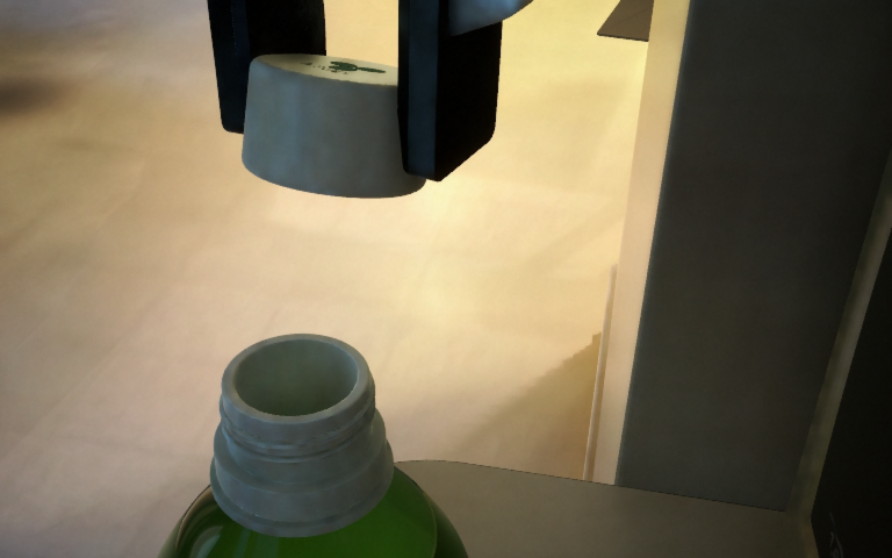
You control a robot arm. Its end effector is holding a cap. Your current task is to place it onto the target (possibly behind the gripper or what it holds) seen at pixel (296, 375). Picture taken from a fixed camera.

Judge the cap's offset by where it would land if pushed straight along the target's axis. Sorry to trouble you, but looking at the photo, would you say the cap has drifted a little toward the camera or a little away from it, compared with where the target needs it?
away
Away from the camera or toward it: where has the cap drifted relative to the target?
Away from it
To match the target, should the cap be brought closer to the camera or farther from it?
Closer
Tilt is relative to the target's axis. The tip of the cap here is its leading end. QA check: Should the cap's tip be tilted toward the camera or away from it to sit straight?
The tip should be tilted 13° away from the camera.
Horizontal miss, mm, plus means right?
8 mm
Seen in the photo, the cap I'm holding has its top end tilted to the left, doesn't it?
No
